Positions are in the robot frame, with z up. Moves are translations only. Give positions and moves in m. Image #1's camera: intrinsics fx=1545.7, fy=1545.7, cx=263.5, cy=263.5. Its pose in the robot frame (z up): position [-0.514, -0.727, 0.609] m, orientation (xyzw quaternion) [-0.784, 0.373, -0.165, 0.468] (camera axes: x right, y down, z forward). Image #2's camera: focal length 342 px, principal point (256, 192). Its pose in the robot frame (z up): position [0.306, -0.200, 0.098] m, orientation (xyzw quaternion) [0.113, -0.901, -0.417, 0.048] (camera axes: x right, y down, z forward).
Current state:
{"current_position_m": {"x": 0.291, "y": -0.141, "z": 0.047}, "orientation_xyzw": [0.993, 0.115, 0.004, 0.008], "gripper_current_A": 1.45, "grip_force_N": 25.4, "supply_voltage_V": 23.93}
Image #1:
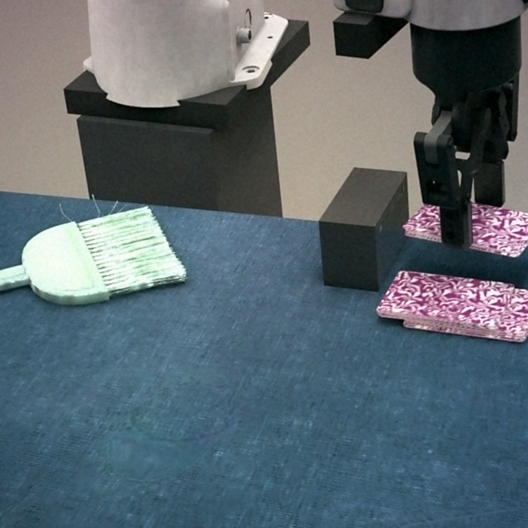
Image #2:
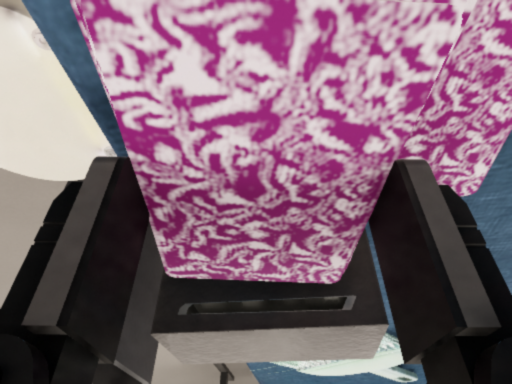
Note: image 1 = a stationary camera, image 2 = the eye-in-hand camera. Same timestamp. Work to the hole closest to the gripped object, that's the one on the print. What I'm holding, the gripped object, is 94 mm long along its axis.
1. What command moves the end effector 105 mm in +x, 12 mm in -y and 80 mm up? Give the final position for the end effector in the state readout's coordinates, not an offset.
{"x": 0.396, "y": -0.153, "z": 0.127}

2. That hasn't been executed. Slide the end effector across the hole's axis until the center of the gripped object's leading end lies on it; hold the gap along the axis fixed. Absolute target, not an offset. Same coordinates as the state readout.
{"x": 0.291, "y": -0.141, "z": 0.050}
